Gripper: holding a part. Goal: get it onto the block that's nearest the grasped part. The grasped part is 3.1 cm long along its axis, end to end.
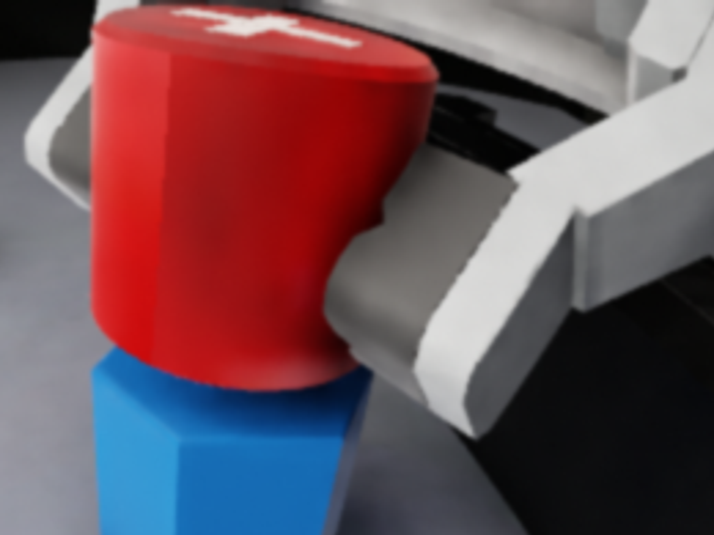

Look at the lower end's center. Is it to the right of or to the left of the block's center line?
Left
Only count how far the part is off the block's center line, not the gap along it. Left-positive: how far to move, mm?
-1.0 mm
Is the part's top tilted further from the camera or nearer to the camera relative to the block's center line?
Nearer
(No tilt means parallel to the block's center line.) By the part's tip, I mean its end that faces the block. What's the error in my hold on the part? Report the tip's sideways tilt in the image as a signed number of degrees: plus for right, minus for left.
-3°
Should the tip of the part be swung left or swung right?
It should be swung right.
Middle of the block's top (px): (238, 361)
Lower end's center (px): (233, 310)
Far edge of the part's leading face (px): (238, 250)
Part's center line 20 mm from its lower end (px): (256, 135)
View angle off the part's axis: 60°
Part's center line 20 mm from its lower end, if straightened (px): (244, 131)
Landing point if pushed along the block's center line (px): (229, 357)
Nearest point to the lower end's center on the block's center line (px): (242, 313)
